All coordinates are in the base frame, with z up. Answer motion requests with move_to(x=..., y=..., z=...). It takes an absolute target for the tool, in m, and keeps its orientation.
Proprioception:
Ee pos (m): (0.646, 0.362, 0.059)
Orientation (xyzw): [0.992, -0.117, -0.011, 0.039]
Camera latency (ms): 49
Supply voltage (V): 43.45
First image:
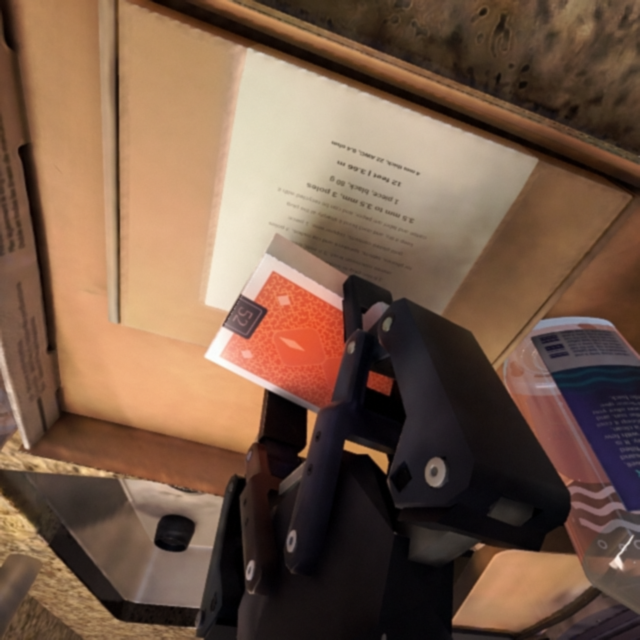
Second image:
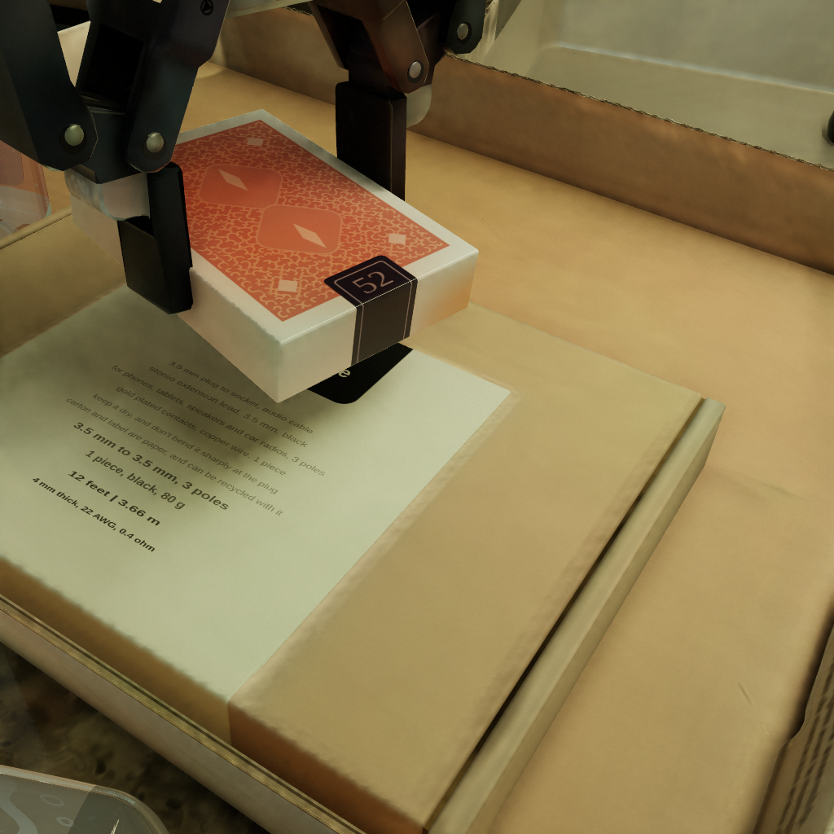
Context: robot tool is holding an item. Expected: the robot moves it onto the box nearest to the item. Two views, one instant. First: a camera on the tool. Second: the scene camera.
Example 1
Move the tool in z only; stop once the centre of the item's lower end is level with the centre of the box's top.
move_to(x=0.646, y=0.362, z=0.028)

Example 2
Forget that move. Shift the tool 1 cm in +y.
move_to(x=0.646, y=0.372, z=0.059)
